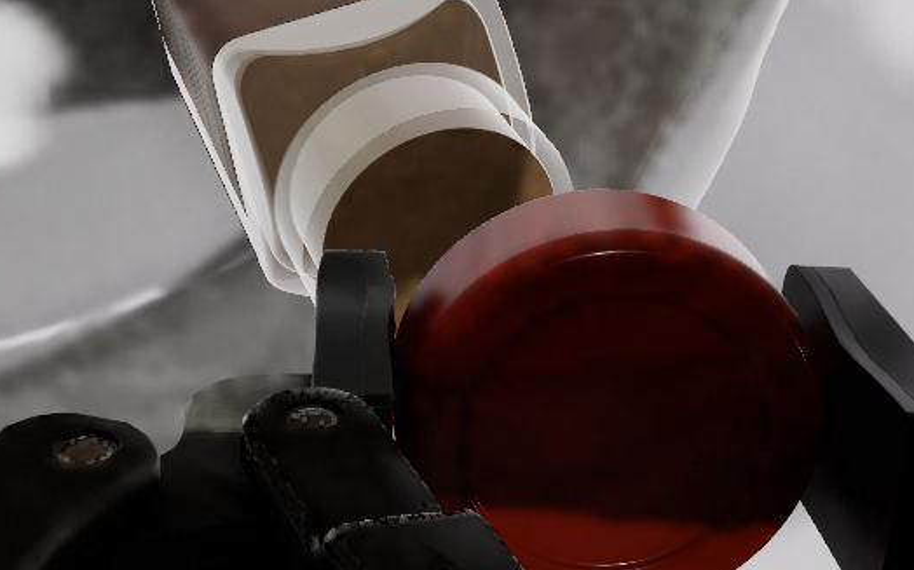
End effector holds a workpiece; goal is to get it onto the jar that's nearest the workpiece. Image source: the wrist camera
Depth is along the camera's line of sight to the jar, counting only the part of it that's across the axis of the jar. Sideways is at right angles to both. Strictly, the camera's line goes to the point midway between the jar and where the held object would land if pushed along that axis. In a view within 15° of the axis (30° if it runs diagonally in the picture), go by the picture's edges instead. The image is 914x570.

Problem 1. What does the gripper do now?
Tilt the workpiece's back end 6° right and 19° to the far side, pivoting on its leading end. Shift the workpiece 4.9 mm left and 1.1 mm to the far side. Then slide it straight on.
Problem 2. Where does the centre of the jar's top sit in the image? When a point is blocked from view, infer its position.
(442, 238)
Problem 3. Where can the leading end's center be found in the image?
(588, 376)
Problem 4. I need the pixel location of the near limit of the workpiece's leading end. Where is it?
(487, 216)
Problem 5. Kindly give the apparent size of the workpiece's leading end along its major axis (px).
403 px
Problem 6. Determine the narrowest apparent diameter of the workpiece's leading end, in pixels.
355 px
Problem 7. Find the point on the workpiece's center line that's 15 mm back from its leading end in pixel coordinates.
(612, 436)
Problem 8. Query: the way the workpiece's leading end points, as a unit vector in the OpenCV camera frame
[-0.01, -0.34, 0.94]
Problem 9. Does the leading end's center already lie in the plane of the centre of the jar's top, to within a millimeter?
no
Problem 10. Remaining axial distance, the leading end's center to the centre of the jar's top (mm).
37.8 mm
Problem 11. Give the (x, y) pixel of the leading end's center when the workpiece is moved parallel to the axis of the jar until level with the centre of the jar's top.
(468, 212)
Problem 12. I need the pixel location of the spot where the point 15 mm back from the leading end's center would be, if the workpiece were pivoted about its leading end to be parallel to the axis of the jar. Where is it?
(648, 460)
